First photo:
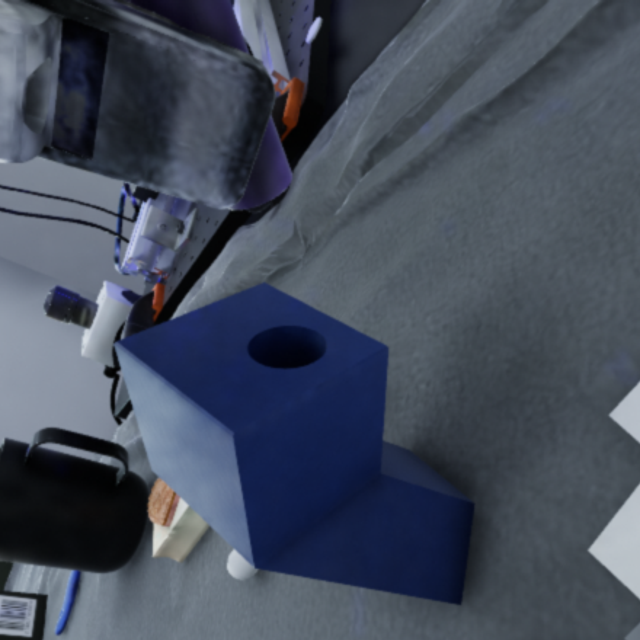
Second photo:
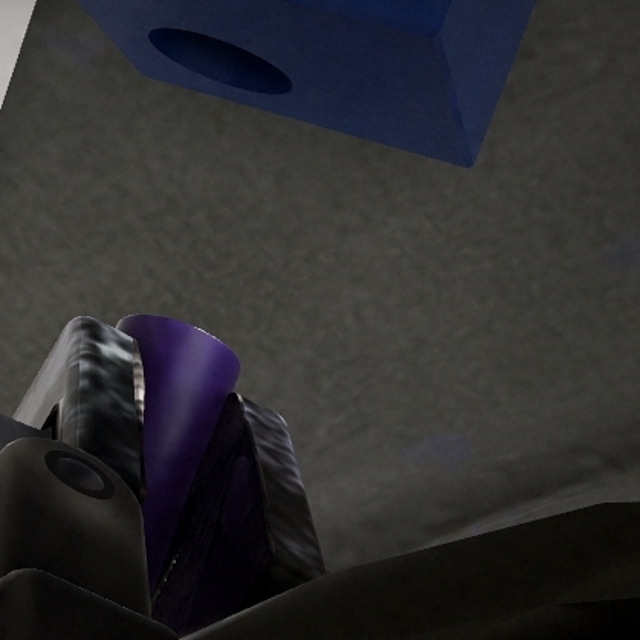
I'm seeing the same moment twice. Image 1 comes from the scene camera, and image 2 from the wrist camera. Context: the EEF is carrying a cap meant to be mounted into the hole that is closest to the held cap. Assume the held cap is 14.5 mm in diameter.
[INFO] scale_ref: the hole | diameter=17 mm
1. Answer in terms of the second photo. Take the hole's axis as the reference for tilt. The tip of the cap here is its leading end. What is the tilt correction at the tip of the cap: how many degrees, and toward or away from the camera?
18° toward the camera
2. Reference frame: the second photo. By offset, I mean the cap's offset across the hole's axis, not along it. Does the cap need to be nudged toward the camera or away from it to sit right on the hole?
Away from it
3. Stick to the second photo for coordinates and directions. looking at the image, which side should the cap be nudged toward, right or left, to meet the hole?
left
